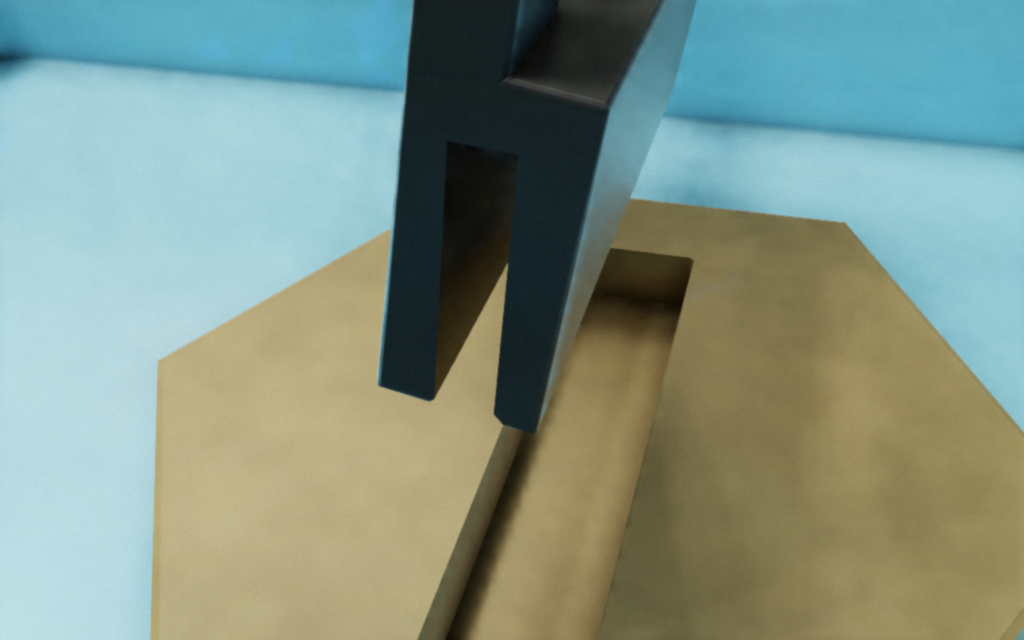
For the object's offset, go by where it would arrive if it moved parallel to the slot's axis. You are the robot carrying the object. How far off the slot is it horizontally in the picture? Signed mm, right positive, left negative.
-1.1 mm
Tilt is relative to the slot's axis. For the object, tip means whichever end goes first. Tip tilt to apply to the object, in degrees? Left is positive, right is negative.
-12°
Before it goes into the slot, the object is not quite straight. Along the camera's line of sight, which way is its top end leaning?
Away from the camera
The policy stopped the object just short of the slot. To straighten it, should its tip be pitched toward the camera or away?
Its tip should be pitched away from the camera.
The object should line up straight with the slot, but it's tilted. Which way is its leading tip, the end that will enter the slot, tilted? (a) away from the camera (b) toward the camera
b
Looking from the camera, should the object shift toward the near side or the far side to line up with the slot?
Near side
